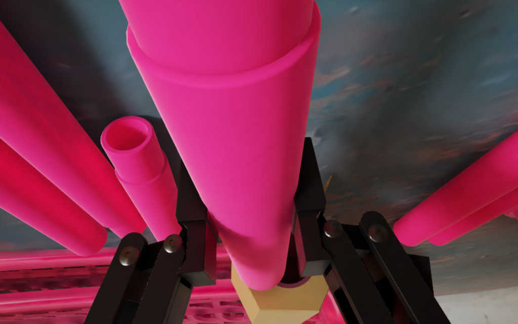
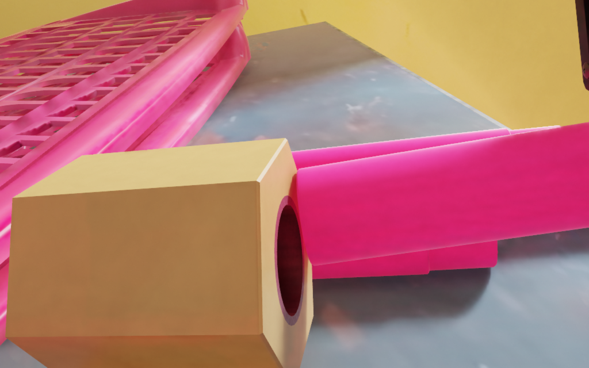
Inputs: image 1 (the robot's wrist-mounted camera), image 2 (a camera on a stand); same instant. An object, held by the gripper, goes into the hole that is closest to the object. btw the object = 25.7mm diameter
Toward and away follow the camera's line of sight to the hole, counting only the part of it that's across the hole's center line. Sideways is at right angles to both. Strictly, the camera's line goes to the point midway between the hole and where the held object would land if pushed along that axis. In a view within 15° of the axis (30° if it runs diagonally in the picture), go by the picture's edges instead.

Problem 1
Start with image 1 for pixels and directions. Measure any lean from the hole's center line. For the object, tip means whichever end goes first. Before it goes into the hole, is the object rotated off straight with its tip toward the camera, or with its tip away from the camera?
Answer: It's rotated with its tip away from the camera.
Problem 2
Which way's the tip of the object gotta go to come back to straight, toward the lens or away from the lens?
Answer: Toward
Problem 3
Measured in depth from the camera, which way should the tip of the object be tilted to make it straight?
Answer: Toward the camera
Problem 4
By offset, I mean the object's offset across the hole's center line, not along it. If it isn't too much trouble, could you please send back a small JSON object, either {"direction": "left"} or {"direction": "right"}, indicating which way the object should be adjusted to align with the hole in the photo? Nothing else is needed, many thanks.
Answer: {"direction": "right"}
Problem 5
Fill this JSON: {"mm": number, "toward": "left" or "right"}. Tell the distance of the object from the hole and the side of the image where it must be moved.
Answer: {"mm": 11, "toward": "right"}
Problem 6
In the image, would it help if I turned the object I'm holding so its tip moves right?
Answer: No
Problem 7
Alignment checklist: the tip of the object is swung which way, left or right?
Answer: right
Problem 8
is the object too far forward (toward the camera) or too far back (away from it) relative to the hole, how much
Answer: too far forward, 10 mm
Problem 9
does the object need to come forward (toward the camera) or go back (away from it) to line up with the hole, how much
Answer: back, 10 mm
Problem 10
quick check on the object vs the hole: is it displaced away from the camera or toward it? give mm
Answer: toward the camera, 10 mm
